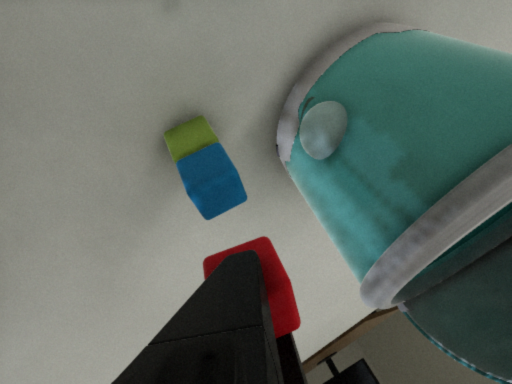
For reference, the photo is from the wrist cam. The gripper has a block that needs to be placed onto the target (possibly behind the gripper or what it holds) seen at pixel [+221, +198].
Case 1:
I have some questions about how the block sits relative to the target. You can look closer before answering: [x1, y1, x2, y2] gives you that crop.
[100, 100, 320, 320]
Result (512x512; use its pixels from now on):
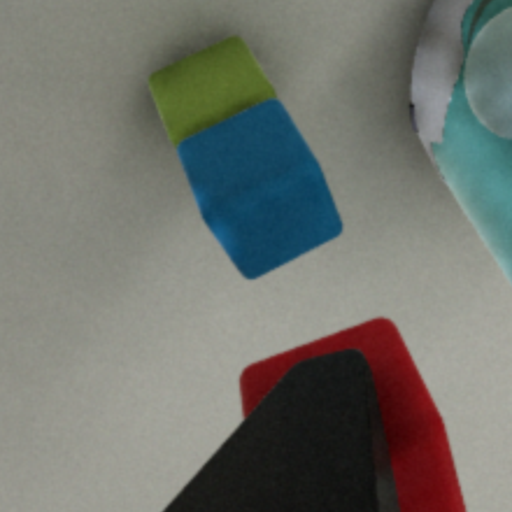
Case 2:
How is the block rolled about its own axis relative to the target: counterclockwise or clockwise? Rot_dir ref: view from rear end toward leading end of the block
Clockwise
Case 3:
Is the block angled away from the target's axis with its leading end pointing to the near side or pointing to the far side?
Far side
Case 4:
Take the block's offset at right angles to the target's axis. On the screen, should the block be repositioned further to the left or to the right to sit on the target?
It should be repositioned further to the right.
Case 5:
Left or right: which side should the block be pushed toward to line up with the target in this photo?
right
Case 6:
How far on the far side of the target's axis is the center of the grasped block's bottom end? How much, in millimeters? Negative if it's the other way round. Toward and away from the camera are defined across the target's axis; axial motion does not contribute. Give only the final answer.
-2.0
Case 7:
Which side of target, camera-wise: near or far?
Near.
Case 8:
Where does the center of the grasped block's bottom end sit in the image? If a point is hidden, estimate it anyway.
[331, 387]
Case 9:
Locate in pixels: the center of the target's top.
[282, 229]
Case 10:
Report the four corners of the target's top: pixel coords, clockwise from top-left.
[205, 222], [318, 165], [346, 236], [250, 286]
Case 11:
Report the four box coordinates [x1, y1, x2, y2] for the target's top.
[205, 165, 346, 286]
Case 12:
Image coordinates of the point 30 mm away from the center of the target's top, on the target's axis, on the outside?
[338, 342]
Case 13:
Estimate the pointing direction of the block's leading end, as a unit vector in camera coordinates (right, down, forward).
[-0.25, -0.45, 0.86]
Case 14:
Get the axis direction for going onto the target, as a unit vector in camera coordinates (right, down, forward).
[-0.43, -0.67, 0.61]
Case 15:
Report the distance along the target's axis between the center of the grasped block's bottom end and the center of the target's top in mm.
38.2 mm
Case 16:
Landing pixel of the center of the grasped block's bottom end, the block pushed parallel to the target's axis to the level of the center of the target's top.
[260, 233]
